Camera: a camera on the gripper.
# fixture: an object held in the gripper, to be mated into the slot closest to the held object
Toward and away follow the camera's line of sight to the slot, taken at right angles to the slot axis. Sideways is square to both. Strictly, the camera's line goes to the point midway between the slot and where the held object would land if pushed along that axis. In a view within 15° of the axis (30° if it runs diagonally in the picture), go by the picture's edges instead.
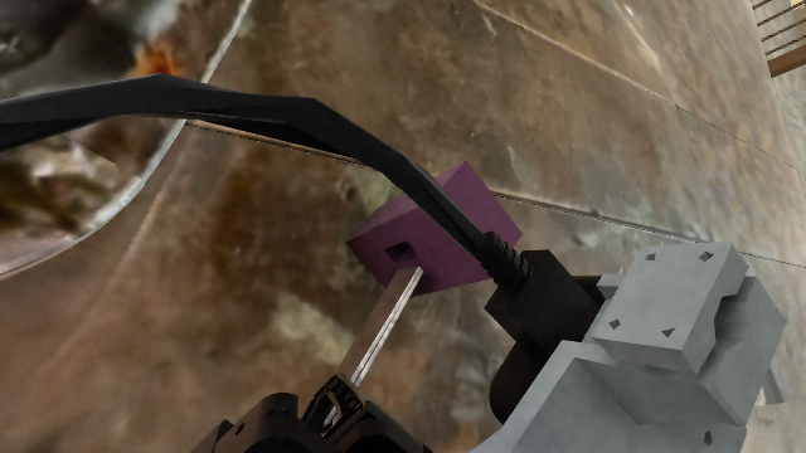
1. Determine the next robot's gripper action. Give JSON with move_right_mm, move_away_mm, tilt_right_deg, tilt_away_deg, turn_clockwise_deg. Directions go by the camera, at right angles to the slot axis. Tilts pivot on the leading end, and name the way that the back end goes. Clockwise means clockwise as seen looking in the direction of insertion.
{"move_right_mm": -8.9, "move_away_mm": 4.6, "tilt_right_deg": -7, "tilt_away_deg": -1, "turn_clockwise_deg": -10}

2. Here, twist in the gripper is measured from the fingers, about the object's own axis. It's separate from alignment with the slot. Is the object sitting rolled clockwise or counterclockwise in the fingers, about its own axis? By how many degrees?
9° clockwise

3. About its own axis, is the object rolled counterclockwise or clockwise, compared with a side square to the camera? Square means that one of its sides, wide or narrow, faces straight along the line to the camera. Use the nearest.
clockwise

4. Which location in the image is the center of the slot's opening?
[400, 252]

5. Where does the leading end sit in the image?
[410, 270]

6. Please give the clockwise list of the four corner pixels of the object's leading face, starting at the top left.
[397, 268], [419, 265], [424, 271], [402, 274]

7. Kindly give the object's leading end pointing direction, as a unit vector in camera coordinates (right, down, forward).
[0.45, -0.69, 0.57]

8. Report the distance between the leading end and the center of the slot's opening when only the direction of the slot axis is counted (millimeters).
7

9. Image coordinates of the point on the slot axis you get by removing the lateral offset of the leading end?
[393, 261]

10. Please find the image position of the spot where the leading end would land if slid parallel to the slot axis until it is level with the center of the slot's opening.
[418, 260]
